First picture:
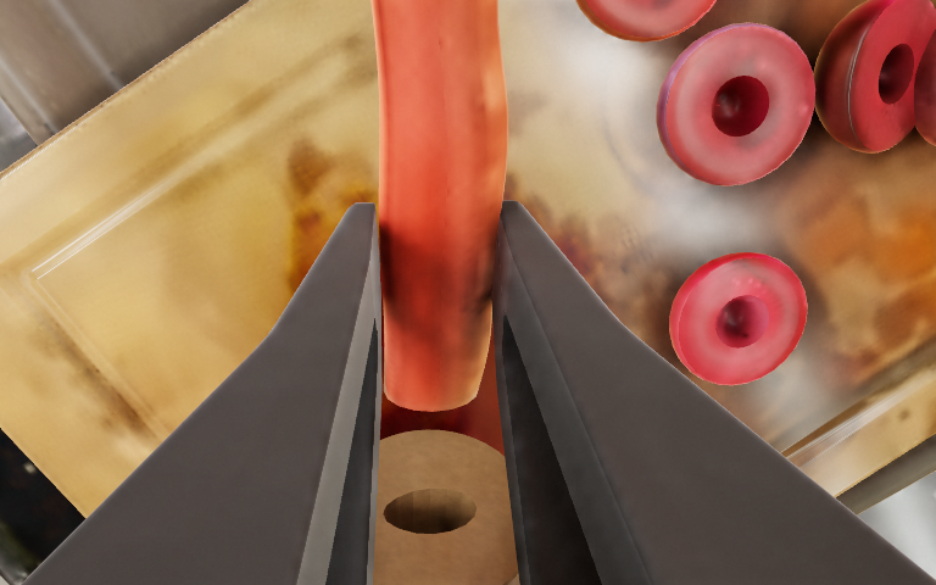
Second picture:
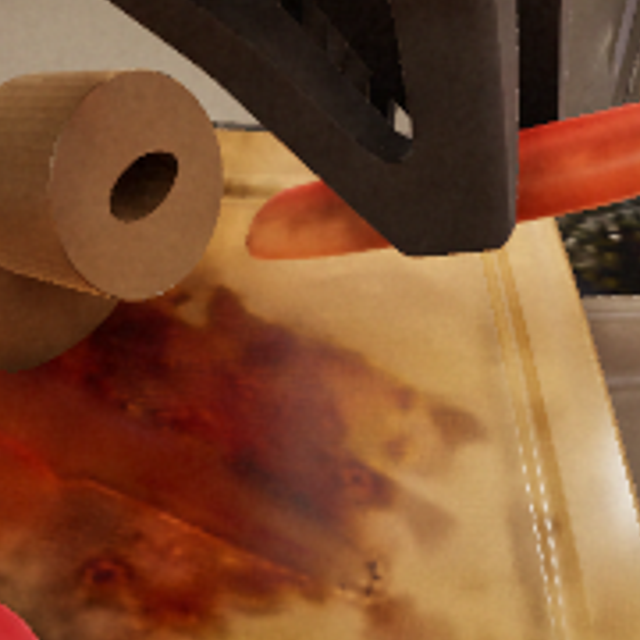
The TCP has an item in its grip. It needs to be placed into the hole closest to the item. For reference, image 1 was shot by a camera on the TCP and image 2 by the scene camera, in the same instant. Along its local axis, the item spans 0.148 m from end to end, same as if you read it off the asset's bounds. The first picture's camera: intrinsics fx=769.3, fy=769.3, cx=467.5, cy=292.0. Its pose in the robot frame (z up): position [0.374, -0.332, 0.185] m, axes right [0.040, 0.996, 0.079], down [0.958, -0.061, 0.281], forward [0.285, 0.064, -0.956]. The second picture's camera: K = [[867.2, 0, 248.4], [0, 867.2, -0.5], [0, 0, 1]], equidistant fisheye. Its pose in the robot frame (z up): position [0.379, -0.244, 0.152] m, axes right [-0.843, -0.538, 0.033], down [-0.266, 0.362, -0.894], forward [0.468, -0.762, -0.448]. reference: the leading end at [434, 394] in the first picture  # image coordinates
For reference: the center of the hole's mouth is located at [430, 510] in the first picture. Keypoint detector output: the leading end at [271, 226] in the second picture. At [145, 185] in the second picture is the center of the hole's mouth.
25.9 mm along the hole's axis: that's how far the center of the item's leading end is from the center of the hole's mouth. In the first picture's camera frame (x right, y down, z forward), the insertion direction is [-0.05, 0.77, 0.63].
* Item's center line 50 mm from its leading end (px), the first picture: [442, 183]
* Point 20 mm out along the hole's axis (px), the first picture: [432, 440]
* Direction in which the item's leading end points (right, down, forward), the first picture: [-0.05, 0.60, 0.79]
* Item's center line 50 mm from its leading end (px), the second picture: [572, 163]
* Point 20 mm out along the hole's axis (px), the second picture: [233, 193]
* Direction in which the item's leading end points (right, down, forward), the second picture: [-0.68, 0.30, 0.67]
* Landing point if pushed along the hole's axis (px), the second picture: [153, 212]
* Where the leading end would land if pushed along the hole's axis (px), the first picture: [431, 487]
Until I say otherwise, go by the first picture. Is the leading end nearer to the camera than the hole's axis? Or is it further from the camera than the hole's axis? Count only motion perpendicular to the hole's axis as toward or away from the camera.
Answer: Further
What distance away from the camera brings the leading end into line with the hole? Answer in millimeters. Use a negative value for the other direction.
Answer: -5.1
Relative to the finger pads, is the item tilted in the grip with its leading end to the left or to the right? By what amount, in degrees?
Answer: Left, 1 degree
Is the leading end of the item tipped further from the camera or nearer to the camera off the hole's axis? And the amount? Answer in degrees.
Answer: Further, 13 degrees
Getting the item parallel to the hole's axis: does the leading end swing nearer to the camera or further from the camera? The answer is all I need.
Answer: Nearer
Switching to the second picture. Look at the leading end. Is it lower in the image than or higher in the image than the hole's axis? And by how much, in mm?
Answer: Lower, 4.4 mm
